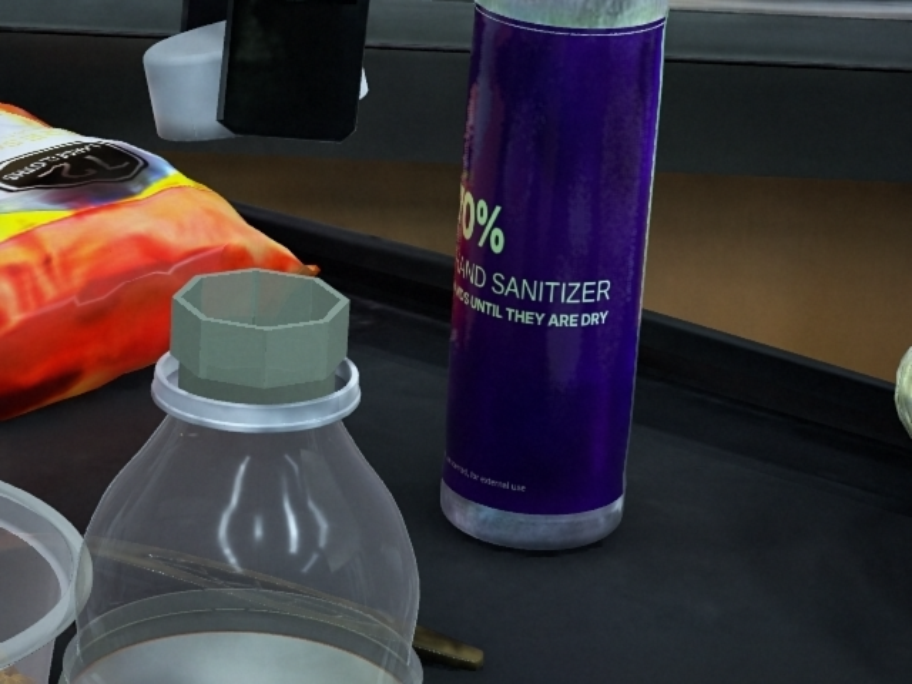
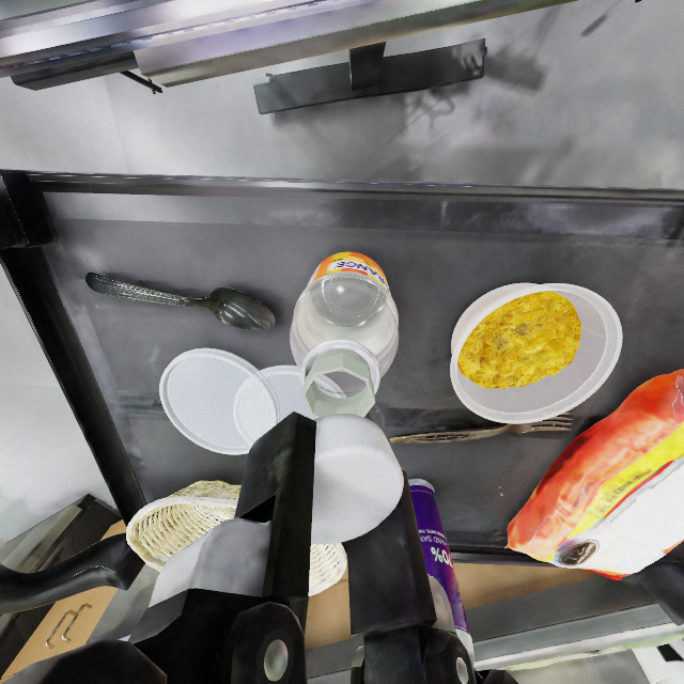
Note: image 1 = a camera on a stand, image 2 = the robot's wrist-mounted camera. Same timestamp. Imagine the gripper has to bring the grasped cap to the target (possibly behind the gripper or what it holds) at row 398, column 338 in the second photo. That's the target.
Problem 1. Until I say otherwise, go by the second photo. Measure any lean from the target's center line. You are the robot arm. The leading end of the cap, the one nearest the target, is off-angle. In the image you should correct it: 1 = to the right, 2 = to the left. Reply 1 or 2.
1
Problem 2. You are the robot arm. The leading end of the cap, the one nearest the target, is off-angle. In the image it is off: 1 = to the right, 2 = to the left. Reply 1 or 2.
2
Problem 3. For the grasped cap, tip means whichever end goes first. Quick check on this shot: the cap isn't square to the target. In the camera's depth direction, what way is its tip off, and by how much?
Away from the camera, 4°
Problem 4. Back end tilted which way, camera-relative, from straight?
Toward the camera.
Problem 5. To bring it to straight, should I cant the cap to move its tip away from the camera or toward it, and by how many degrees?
Tip toward the camera, 4°
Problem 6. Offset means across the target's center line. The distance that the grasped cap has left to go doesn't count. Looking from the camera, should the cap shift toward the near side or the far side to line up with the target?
Far side
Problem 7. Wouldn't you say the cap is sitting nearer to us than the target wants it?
Yes
